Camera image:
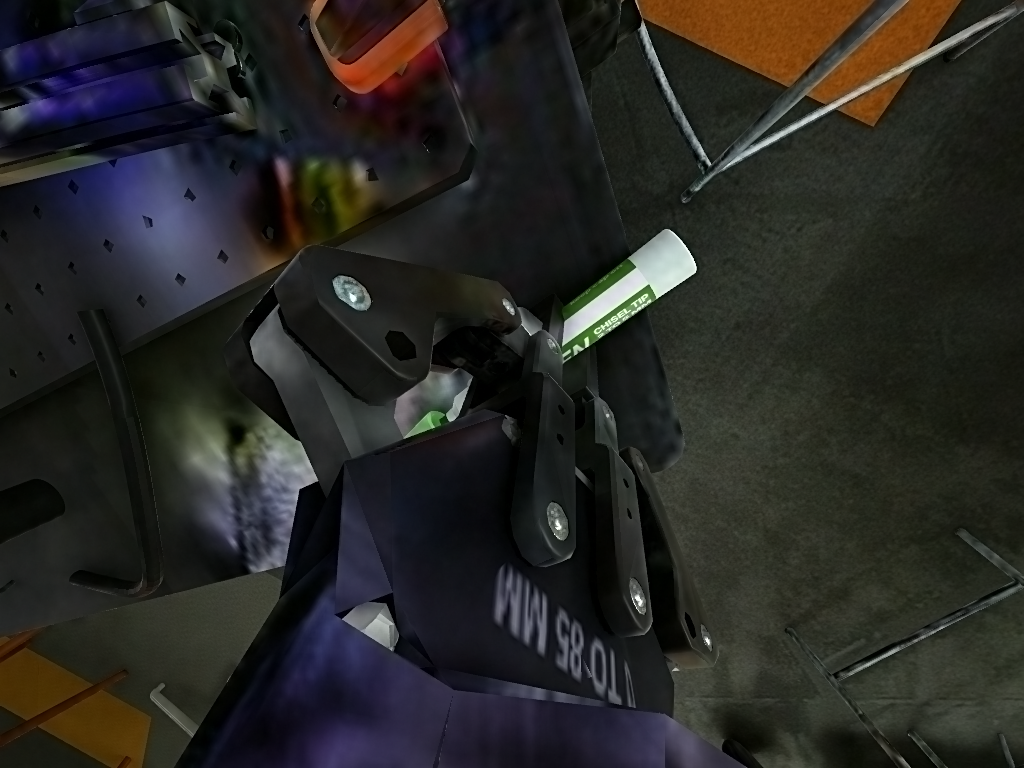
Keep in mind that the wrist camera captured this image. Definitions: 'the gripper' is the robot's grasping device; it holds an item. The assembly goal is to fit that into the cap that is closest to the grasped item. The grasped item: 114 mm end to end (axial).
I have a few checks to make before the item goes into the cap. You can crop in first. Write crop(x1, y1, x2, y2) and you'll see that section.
crop(380, 380, 480, 480)
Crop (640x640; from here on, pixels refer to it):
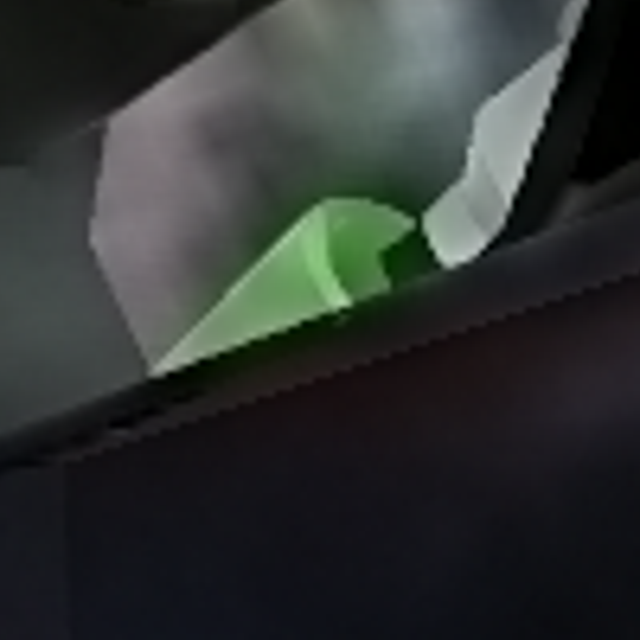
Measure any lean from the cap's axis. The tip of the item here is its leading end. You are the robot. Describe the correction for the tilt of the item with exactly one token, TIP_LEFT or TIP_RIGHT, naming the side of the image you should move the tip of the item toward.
TIP_RIGHT
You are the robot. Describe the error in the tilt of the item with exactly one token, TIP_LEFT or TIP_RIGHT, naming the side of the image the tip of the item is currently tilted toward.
TIP_LEFT
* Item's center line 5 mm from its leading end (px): [456, 239]
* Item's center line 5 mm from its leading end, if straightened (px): [447, 231]
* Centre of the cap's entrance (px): [406, 287]
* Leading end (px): [402, 279]
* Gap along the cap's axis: 3 mm
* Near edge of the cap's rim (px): [371, 324]
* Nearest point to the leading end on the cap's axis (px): [434, 257]
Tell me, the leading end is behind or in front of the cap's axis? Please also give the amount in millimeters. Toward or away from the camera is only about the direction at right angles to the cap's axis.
5 mm in front
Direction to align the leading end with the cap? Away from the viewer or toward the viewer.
Away
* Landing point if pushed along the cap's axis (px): [373, 309]
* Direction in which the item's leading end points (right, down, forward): [-0.78, 0.56, 0.29]
